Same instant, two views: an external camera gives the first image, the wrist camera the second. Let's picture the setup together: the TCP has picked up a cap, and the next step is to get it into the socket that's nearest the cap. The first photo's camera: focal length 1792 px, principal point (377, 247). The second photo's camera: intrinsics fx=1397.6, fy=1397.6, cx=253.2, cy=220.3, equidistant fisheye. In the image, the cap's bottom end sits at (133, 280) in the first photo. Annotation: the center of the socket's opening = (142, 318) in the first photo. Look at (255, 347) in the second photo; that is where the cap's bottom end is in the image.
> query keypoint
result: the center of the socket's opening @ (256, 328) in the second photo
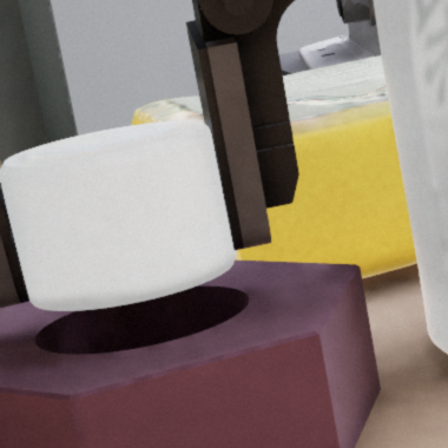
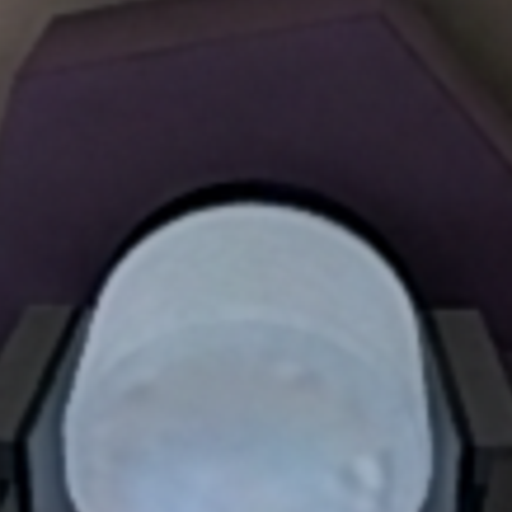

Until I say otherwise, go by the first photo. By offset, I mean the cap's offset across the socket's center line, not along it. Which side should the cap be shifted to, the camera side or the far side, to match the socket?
The far side, 1.6 mm.
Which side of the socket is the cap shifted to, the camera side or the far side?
The camera side, 1.6 mm.
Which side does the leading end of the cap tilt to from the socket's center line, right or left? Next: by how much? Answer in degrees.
right, 0.3 deg
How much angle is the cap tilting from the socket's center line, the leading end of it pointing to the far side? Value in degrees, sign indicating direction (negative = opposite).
-1.0
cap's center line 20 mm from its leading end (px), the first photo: (110, 170)
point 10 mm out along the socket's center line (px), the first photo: (131, 264)
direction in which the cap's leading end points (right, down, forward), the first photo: [0.17, 0.96, 0.21]
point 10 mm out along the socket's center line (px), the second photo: (252, 371)
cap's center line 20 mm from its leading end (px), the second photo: (246, 447)
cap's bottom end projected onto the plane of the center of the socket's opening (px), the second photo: (258, 317)
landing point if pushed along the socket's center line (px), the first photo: (141, 320)
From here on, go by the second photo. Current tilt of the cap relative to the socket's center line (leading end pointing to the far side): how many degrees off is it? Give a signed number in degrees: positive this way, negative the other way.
-1.0
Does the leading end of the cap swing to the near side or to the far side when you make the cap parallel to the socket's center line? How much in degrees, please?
far side, 1.0 deg
